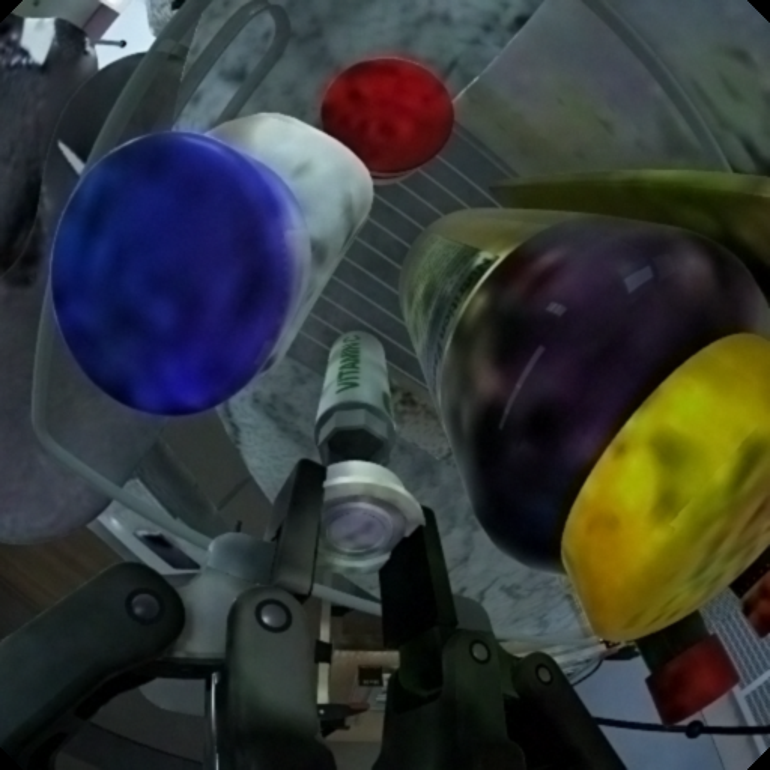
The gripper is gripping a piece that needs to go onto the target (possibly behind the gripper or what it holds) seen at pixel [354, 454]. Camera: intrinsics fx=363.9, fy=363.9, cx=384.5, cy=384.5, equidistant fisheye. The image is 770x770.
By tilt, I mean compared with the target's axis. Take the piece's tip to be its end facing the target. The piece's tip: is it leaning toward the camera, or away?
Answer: away
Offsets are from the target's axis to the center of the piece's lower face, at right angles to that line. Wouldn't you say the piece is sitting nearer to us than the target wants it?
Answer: No
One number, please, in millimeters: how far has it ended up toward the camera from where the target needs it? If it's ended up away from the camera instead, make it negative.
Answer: -1.5 mm
